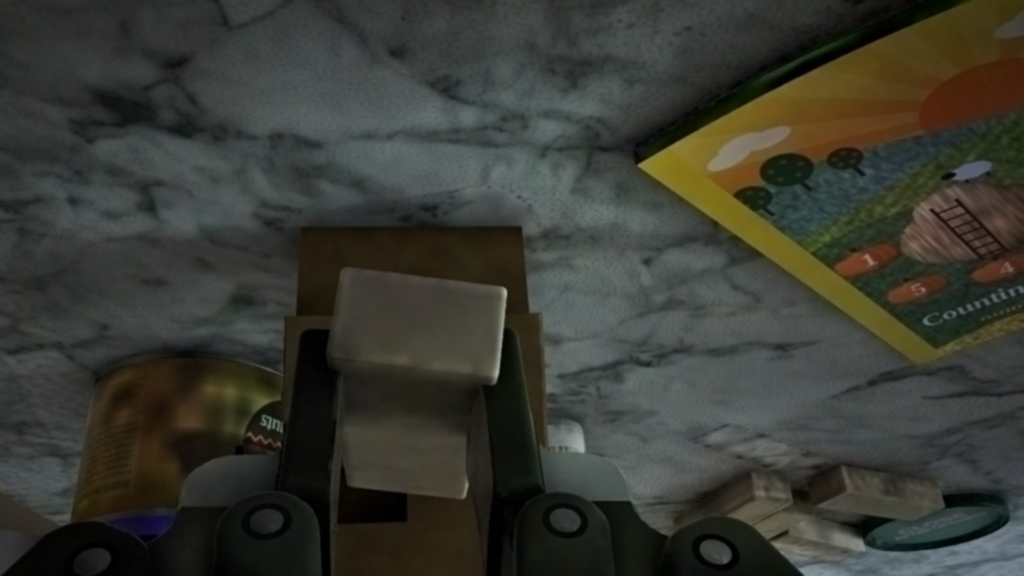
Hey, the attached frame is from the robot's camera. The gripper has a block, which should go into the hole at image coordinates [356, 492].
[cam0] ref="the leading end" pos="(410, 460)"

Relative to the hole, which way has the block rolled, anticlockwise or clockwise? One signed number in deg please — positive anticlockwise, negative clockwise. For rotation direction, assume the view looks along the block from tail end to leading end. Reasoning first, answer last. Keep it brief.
Across its leading end, its midline runs from (352, 453) to (468, 467)
Matched to the hole, that would run from (351, 461) to (468, 459)
So it's rolled about 8° clockwise
Answer: -8

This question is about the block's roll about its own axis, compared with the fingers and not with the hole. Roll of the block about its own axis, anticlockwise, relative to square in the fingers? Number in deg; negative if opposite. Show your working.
Across its leading end, its midline runs from (352, 453) to (468, 467)
Square in the fingers, that would run from (351, 460) to (468, 460)
So it's rolled about 7° clockwise
Answer: -7

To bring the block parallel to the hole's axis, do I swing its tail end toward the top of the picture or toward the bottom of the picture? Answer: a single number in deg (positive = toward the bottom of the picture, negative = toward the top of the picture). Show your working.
Leading end at (410, 460)
50 mm back along its center line: (415, 379)
If it were straight, that would be at (412, 436)
The difference has a component of 57.9 px toward the top of the picture
At about 5.97 px/mm, that's 57.9 / 5.97 = 9.7 mm
Its tail end leans asin(9.7 / 50) = 11° that way, so its leading end points toward the bottom of the picture
Answer: 11

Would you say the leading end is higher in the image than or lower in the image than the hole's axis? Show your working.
Leading end at (410, 460), hole at (356, 492)
Gap along the axis ≈ 47.7 mm
Pushed straight in, it lands at (409, 474)
Its miss has a component of 17.6 px toward the top of the picture
Scale that way ≈ 3.93 px/mm
Offset = 17.6 / 3.93 = 4.5 mm
Answer: Higher
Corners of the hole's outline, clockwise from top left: (305, 462), (406, 460), (407, 521), (304, 525)
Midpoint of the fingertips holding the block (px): (409, 373)
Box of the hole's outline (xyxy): [304, 460, 407, 525]
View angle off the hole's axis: 4 degrees
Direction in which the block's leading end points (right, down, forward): [-0.11, 0.43, 0.90]
